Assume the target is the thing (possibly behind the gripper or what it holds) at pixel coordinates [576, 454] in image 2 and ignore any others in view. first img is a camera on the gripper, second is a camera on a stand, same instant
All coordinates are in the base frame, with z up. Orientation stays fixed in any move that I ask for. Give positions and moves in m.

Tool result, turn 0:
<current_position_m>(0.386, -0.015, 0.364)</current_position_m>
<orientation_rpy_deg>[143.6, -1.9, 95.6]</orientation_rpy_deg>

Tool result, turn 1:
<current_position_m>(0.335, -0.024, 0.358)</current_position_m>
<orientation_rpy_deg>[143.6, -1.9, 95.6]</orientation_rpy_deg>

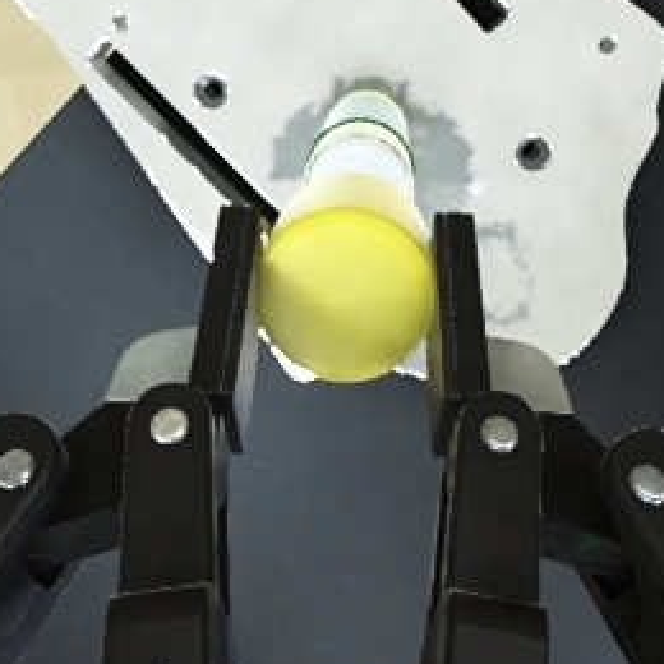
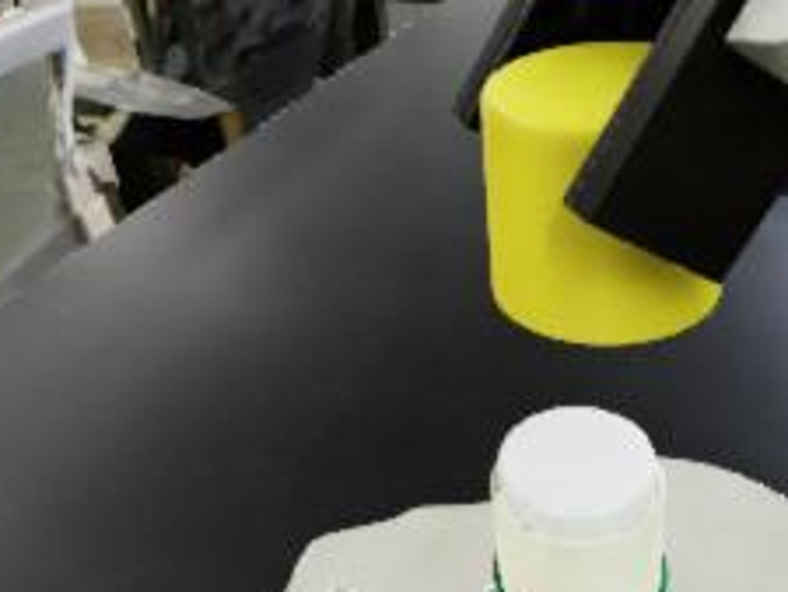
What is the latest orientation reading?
[143.6, -1.9, 95.6]

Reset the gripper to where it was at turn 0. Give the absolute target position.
(0.386, -0.015, 0.364)

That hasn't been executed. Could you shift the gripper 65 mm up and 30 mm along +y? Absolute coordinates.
(0.335, 0.006, 0.423)

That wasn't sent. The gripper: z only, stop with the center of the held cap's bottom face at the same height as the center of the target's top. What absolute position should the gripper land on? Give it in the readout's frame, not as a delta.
(0.335, -0.024, 0.327)
